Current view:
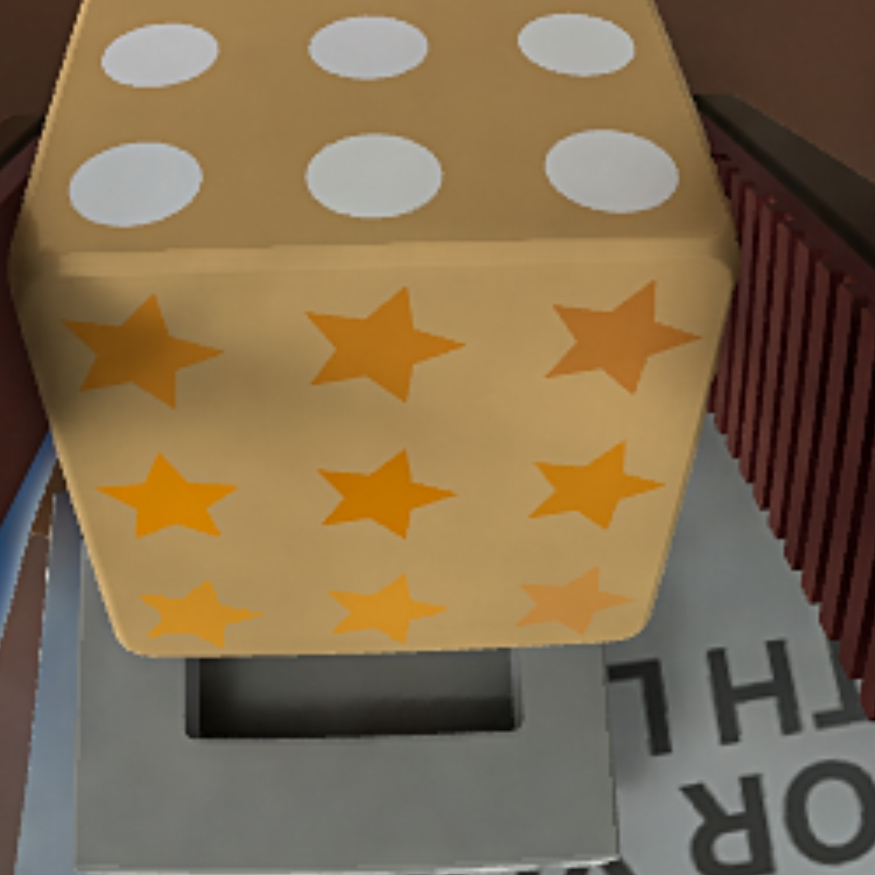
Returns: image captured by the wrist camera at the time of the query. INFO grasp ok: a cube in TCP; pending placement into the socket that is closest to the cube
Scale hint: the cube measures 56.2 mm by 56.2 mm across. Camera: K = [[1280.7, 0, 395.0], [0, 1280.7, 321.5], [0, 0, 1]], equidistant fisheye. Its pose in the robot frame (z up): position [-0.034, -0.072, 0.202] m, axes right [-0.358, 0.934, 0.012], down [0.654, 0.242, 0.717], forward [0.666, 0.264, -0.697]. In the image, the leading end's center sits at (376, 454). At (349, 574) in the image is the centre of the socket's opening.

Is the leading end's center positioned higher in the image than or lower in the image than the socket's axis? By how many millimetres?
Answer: Lower, 4.9 mm
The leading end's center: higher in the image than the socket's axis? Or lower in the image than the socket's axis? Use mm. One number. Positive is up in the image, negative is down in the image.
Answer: -4.9
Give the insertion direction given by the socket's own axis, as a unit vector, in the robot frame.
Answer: [0.89, 0.35, -0.30]
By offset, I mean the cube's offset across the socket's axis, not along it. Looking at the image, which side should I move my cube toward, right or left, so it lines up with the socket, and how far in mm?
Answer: Left, 5.8 mm
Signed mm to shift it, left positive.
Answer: 5.8 mm
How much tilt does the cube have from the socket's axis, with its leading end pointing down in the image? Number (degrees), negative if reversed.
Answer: 19
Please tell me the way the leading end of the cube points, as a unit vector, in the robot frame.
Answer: [0.93, 0.36, 0.02]
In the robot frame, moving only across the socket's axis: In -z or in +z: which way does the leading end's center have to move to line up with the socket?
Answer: -z
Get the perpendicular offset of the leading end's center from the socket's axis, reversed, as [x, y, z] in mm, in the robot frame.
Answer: [0.7, -5.9, -4.8]
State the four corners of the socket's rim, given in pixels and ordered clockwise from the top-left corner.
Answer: (189, 426), (503, 416), (524, 730), (184, 739)
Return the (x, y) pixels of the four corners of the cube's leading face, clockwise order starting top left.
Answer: (162, 299), (577, 287), (647, 645), (120, 662)
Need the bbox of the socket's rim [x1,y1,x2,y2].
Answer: [184, 416, 524, 739]
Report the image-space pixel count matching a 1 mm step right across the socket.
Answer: 5.8
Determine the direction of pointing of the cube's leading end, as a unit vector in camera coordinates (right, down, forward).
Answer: [0.00, 0.71, 0.70]
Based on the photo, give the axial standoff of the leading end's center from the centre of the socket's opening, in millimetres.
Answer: 72.4 mm
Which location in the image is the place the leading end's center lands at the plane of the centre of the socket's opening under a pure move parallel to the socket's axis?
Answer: (383, 602)
